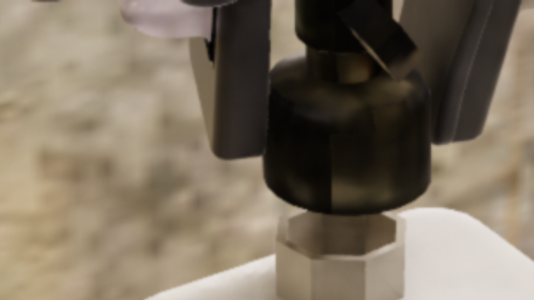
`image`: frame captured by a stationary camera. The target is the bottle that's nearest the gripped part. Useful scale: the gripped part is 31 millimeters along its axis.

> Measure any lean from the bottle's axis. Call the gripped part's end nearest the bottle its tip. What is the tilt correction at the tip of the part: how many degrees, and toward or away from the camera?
2° away from the camera
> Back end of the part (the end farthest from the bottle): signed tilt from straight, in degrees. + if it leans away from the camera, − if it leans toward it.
2°
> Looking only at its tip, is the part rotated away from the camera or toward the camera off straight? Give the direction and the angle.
Toward the camera, 2°
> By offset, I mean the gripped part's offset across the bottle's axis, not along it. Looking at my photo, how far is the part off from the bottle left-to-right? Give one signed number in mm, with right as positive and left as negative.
+1 mm
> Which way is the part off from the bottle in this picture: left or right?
right
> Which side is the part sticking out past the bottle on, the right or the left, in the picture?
right
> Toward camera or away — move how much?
2 mm away from the camera.
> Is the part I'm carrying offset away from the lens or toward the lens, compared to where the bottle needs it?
It's offset toward the lens.
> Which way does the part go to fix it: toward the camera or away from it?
Away from the camera, 2 mm.
